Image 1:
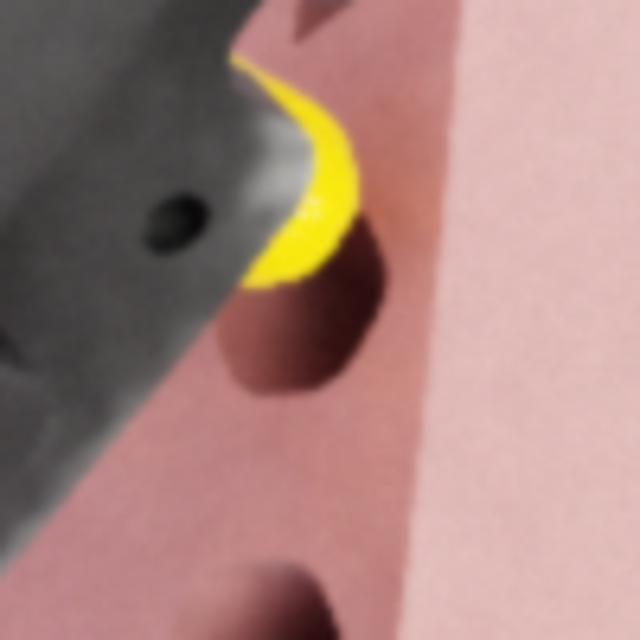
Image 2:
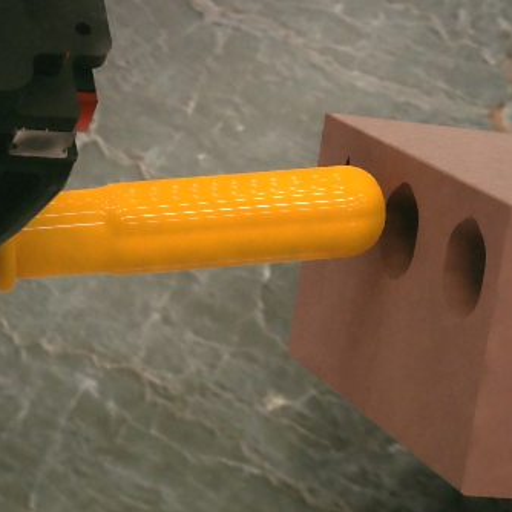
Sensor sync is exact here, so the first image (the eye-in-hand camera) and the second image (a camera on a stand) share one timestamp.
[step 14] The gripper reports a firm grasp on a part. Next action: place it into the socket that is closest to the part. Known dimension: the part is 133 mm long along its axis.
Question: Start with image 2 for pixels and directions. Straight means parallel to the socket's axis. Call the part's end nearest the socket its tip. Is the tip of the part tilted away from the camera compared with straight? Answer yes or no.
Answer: no

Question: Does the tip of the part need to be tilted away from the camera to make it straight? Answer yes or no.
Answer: yes

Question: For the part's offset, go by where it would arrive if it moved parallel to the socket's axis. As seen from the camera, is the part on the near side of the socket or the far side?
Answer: far

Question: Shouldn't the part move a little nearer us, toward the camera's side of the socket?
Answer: Yes

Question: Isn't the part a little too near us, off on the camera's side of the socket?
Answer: No

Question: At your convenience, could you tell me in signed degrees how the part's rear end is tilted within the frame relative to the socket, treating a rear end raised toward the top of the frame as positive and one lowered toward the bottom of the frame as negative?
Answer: -10°

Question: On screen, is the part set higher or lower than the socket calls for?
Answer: higher
